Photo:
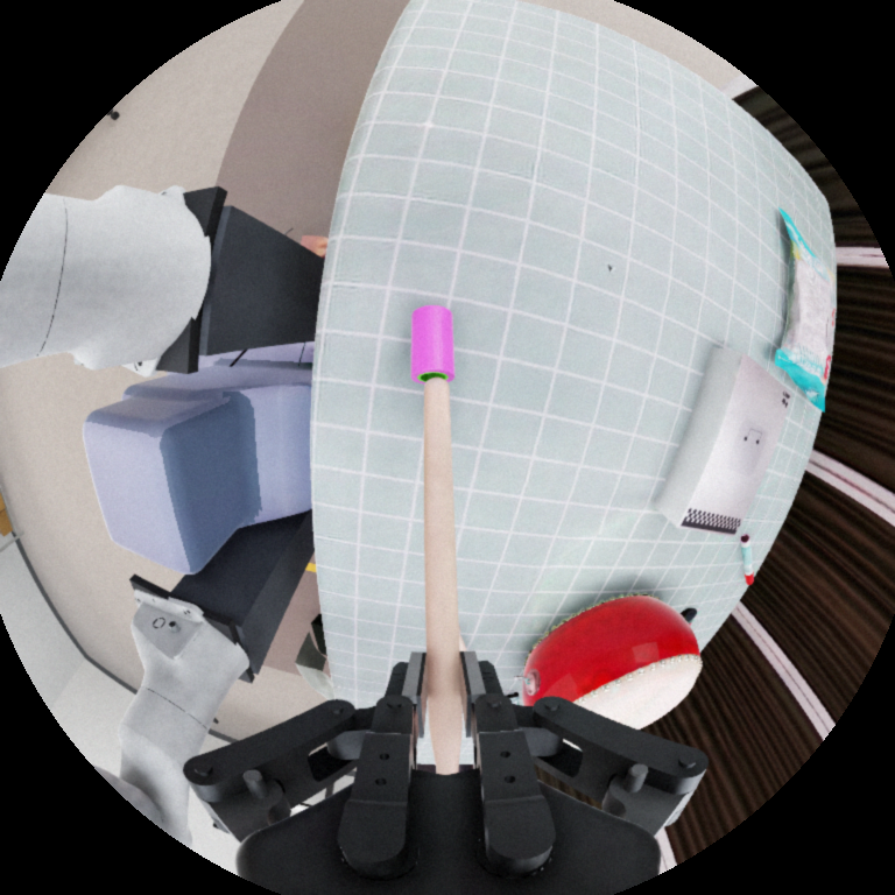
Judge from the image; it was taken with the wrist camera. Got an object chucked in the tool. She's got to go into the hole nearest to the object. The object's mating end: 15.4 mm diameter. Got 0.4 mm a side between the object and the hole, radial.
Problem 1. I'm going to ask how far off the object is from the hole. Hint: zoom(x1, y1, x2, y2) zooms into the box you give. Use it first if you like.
zoom(370, 310, 500, 440)
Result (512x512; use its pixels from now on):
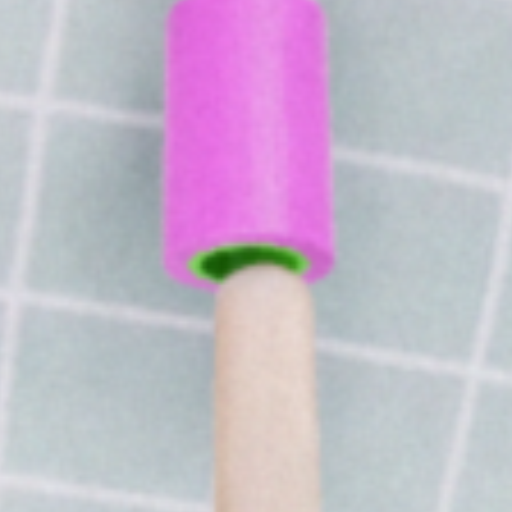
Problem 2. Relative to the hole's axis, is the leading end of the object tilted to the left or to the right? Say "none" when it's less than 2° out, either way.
none
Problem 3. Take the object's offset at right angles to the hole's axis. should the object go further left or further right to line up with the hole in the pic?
further left
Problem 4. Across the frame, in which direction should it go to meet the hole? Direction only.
left
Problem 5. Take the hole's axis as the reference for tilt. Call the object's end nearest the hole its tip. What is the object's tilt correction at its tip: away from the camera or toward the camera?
The tip needs 20° toward the camera.
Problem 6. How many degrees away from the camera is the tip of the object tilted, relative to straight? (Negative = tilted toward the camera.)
20°
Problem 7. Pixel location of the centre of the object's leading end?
(263, 285)
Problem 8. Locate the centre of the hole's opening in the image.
(249, 265)
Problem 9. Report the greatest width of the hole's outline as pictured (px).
100 px
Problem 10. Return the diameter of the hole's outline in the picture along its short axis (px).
35 px
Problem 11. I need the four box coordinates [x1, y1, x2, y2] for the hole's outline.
[199, 247, 299, 282]
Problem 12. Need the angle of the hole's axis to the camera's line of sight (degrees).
69°
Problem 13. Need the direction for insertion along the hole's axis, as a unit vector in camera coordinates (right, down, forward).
[-0.03, -0.99, 0.15]
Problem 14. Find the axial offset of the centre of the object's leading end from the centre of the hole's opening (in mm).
4 mm
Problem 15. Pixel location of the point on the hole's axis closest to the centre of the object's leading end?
(249, 288)
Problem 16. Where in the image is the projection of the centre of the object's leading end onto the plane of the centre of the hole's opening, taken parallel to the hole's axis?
(262, 261)
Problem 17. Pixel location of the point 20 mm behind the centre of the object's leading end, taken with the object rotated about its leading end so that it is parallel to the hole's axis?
(266, 406)
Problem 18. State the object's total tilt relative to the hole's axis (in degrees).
20°
